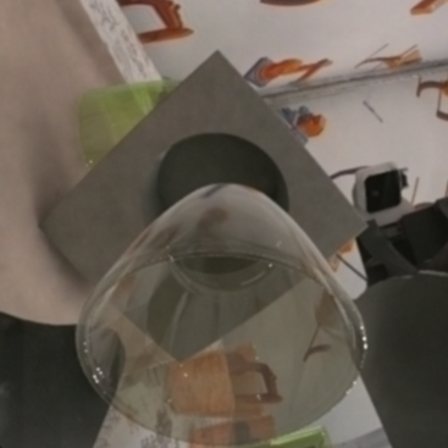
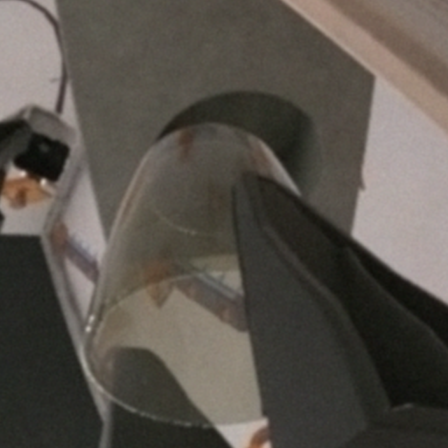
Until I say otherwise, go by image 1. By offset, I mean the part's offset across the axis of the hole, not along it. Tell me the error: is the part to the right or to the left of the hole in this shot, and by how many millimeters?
To the right, 6.9 millimeters
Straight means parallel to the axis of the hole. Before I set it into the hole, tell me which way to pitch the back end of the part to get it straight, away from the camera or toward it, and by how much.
Toward the camera by 3°
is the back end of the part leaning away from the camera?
yes
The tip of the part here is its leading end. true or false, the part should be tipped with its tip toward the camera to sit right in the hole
false
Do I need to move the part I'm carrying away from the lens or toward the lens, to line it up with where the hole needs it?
I need to move it toward the lens.
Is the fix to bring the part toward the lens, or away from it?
Toward the lens, 11.0 mm.
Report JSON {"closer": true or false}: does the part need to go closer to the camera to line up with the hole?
{"closer": true}
